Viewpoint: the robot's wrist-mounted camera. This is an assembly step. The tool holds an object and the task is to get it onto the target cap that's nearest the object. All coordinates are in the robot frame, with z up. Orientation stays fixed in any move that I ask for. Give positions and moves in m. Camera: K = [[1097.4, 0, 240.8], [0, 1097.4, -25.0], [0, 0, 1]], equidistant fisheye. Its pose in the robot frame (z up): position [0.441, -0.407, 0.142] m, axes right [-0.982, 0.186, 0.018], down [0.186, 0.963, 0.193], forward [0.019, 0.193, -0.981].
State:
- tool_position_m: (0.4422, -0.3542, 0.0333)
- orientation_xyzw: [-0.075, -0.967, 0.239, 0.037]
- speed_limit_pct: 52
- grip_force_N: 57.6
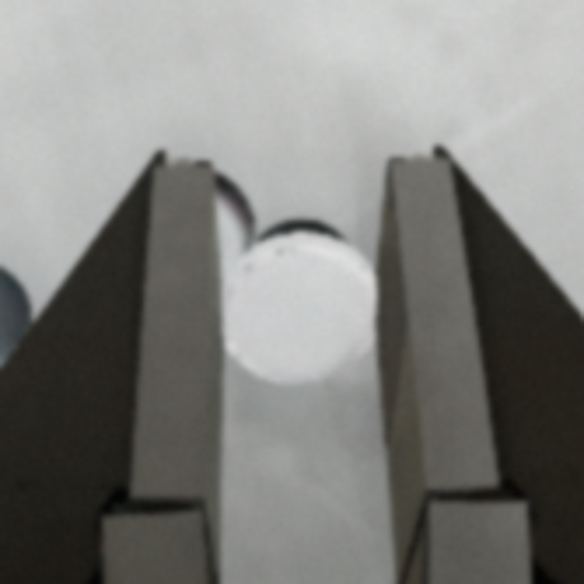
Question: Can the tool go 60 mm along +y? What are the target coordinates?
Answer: (0.4422, -0.2942, 0.0333)
